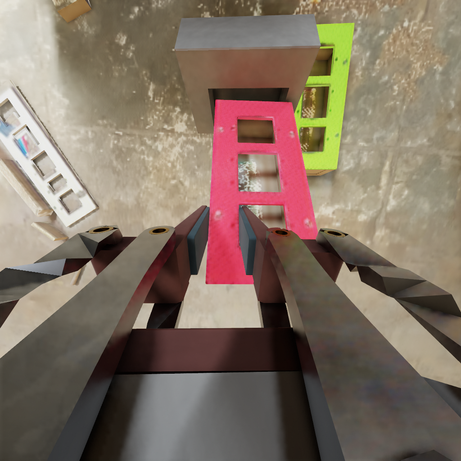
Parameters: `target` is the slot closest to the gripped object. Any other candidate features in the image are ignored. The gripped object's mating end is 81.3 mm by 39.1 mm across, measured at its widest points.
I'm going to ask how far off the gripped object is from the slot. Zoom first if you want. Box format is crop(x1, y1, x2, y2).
crop(130, 30, 350, 250)
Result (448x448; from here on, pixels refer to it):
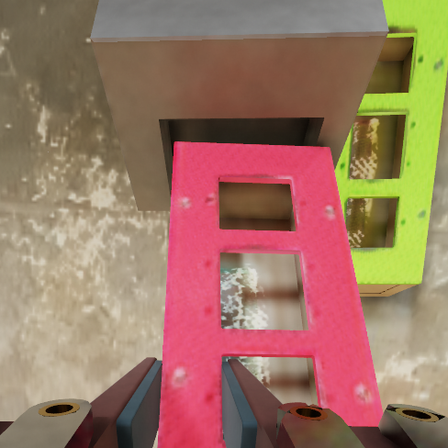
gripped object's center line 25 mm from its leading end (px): (248, 216)
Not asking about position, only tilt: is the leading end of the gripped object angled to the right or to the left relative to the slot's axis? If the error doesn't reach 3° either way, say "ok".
ok
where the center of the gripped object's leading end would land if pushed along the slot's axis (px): (246, 174)
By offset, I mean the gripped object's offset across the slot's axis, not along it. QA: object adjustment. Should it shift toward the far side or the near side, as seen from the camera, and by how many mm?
Near side, 6.7 mm
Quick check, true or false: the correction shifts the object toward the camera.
True
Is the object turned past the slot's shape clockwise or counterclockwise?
clockwise
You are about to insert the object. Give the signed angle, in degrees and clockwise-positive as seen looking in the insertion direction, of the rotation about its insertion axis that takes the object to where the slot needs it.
-3°
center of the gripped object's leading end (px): (246, 184)
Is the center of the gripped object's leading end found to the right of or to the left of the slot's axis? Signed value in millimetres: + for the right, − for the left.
+5.2
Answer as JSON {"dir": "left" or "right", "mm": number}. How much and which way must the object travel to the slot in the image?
{"dir": "left", "mm": 5.2}
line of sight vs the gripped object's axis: 34°
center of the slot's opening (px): (237, 163)
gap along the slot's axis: 7.5 mm
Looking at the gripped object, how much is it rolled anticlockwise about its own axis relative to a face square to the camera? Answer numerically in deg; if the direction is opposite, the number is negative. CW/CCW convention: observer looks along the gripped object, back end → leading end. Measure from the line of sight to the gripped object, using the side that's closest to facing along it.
-13
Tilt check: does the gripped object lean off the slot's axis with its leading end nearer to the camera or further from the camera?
further
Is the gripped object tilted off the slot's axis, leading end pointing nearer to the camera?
no
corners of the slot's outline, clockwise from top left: (158, 119), (324, 117), (299, 198), (170, 198)
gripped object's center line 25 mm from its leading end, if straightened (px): (246, 218)
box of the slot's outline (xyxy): [158, 117, 324, 198]
